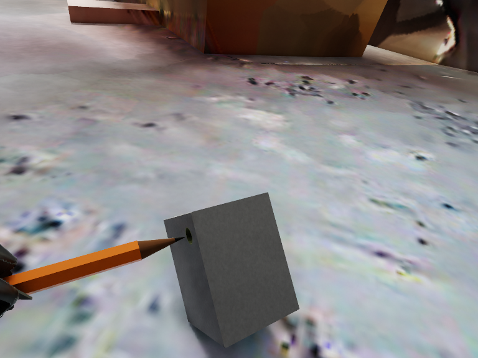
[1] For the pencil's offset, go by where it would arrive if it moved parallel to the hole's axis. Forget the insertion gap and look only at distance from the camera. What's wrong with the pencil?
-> Too far from the camera.
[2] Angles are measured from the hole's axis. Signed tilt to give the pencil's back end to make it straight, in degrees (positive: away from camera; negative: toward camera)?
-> -7.3°
